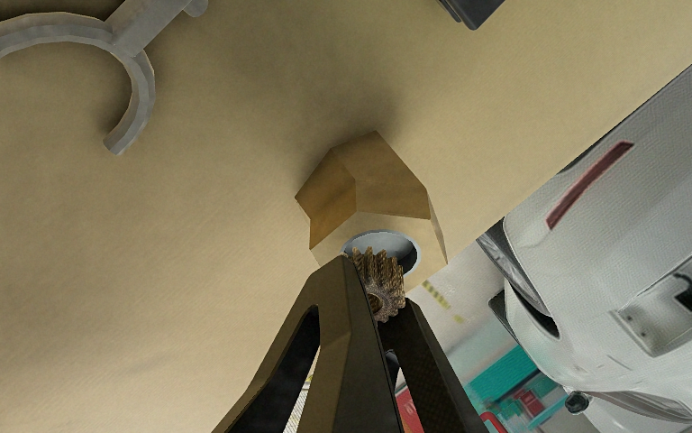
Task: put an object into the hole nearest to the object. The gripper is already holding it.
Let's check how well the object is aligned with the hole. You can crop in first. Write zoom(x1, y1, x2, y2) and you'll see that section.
zoom(280, 170, 470, 360)
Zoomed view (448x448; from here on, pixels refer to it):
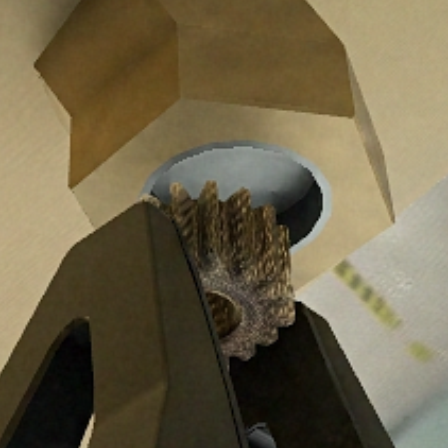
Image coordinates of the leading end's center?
(199, 246)
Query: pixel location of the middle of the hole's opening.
(234, 207)
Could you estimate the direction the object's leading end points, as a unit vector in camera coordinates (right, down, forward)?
[0.00, -0.64, 0.76]
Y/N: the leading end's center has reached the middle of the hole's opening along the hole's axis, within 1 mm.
No
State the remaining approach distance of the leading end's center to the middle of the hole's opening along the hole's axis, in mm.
8.6 mm
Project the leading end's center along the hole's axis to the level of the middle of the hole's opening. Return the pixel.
(196, 190)
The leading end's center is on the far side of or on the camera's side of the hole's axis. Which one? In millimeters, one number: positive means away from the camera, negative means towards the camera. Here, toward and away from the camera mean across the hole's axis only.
-3.5
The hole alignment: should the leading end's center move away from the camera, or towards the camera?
Away
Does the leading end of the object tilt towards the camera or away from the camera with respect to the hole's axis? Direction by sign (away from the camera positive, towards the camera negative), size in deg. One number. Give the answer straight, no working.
5
